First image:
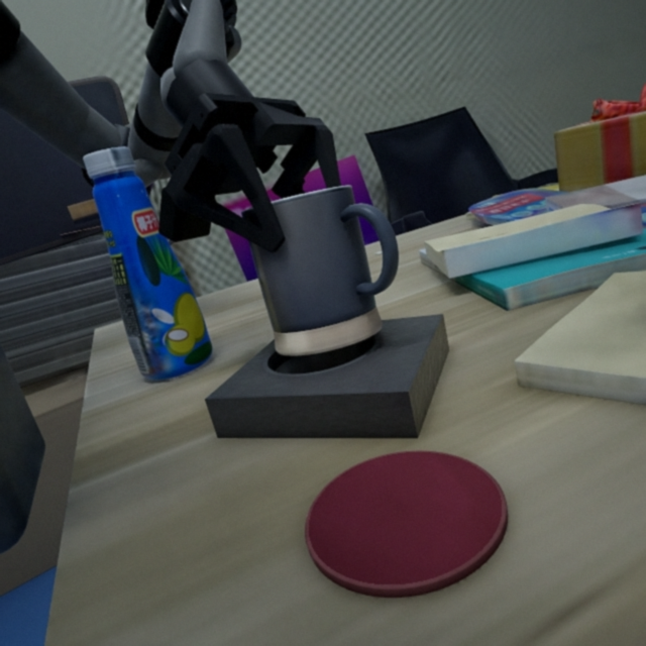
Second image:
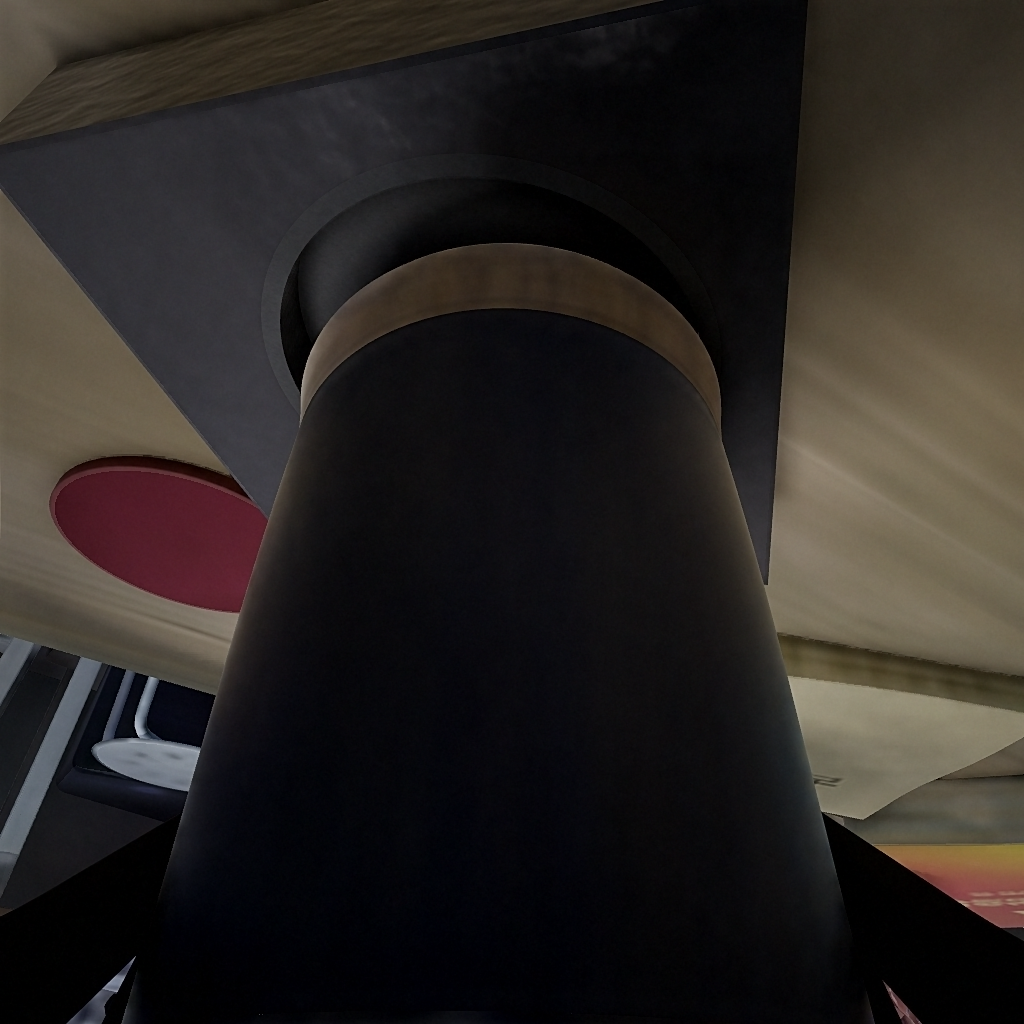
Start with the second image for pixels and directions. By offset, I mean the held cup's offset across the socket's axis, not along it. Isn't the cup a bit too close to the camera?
No
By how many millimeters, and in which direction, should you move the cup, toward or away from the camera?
5.6 mm toward the camera
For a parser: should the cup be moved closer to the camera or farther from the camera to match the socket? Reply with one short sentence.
It should be moved closer to the camera.
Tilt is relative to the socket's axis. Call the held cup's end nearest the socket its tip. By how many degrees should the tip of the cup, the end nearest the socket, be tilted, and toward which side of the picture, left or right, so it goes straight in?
4° to the right
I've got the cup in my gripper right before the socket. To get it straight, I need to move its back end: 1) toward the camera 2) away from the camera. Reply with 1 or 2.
2
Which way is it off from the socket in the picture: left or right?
Right
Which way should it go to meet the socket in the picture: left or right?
Left
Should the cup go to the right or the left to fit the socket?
It should go to the left.
